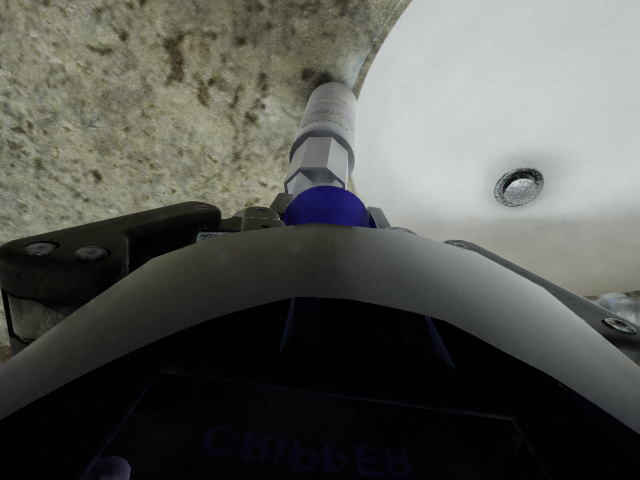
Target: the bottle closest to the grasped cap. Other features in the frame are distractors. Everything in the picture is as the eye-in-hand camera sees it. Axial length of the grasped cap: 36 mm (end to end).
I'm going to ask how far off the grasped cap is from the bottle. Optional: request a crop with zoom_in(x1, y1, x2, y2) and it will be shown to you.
zoom_in(250, 120, 400, 270)
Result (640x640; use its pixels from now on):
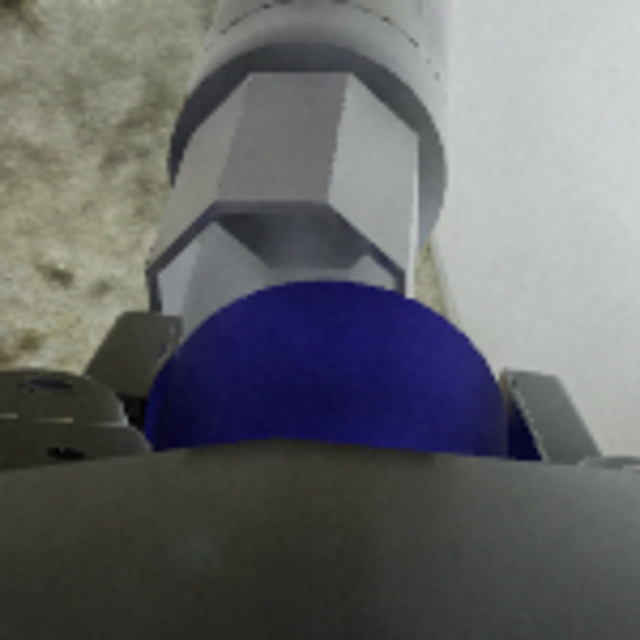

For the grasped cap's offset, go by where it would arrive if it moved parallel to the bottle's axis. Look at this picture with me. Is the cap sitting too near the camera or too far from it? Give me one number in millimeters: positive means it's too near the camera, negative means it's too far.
-3.0 mm

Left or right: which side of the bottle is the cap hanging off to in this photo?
right

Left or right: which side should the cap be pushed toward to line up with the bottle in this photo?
left

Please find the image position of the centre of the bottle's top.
x=277, y=319

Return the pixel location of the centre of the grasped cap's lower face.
x=330, y=432

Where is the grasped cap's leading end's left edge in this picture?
x=158, y=405

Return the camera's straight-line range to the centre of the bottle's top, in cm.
16.6 cm

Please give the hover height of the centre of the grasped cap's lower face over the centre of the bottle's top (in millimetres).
14.8 mm

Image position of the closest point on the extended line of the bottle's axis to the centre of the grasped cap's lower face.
x=262, y=397

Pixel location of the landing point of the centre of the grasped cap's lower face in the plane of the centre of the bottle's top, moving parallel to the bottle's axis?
x=340, y=353
